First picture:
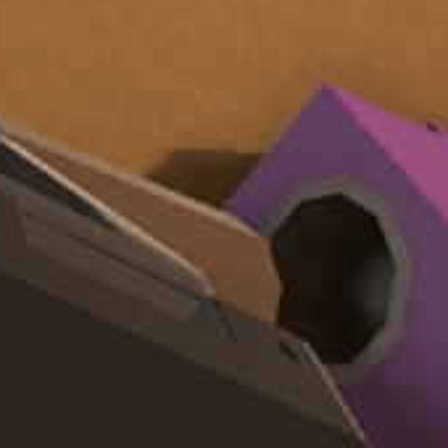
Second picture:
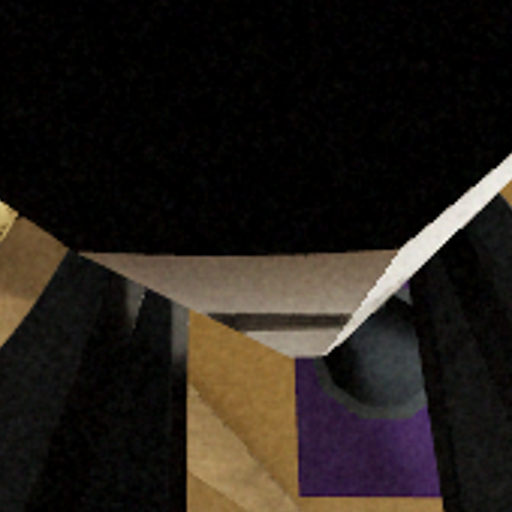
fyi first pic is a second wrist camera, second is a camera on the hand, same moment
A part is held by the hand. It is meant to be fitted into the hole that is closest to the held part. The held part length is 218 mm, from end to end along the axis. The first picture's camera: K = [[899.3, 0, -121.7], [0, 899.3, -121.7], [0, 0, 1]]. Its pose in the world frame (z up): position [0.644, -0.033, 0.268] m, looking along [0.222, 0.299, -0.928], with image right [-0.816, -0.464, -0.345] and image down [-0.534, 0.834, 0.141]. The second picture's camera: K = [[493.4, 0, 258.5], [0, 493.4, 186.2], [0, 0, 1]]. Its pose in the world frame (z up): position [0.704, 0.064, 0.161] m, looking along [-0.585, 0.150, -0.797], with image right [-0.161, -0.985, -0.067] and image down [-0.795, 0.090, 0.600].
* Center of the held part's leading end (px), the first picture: (220, 292)
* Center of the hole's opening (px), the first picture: (323, 276)
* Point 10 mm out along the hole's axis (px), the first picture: (287, 261)
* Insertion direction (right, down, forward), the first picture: [0.88, 0.42, 0.21]
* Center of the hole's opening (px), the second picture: (377, 346)
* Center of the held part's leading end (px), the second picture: (303, 303)
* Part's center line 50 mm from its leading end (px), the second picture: (299, 278)
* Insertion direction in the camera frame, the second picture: [0.17, 0.45, 0.87]
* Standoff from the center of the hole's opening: 4.8 mm
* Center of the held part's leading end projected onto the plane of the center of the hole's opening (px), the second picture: (305, 307)
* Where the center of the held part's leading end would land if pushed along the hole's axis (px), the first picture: (236, 298)

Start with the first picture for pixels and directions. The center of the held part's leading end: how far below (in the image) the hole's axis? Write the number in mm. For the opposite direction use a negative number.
12.0

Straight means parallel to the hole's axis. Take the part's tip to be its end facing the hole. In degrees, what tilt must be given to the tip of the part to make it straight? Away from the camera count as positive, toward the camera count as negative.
-8°

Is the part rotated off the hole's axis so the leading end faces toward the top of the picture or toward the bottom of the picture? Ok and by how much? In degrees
0°

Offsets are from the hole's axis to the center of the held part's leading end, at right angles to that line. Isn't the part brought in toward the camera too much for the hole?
No

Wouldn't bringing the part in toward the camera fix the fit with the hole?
Yes
